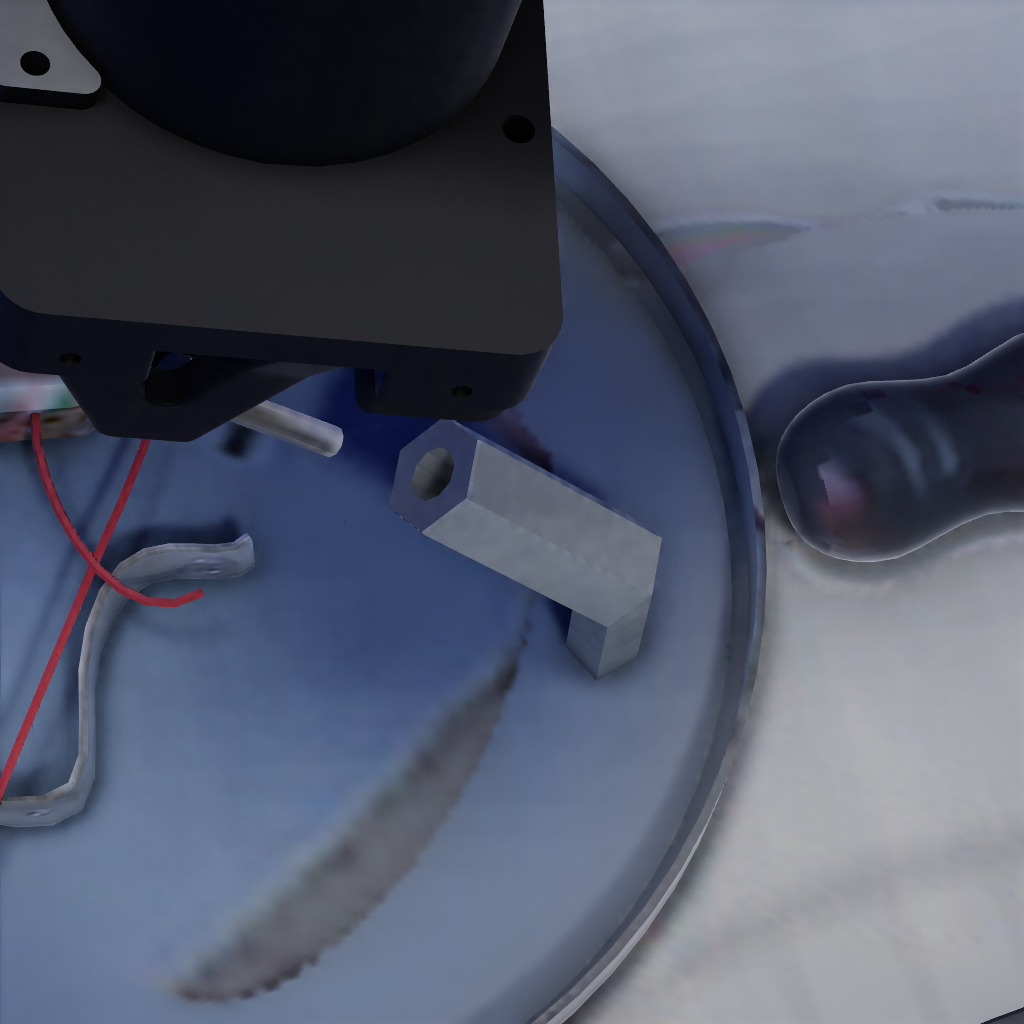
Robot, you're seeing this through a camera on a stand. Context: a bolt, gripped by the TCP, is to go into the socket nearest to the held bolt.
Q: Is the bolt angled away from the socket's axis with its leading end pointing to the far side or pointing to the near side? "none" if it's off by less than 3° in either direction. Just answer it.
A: none
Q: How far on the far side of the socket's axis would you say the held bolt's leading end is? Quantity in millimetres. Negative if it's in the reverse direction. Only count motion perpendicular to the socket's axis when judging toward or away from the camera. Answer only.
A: 8.7
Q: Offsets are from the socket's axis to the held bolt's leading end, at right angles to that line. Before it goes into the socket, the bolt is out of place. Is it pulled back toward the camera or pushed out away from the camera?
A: Pushed out
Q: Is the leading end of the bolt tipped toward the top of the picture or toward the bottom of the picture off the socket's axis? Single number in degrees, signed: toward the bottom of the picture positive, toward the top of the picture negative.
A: -6
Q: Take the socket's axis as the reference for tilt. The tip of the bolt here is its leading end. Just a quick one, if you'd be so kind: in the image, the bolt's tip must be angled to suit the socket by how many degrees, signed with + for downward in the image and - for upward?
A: +6°
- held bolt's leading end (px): (332, 441)
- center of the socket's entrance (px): (432, 473)
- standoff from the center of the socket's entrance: 12.6 mm
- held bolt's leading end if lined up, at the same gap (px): (374, 443)
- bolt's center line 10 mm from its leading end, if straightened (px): (285, 416)
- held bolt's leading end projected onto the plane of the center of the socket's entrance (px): (390, 471)
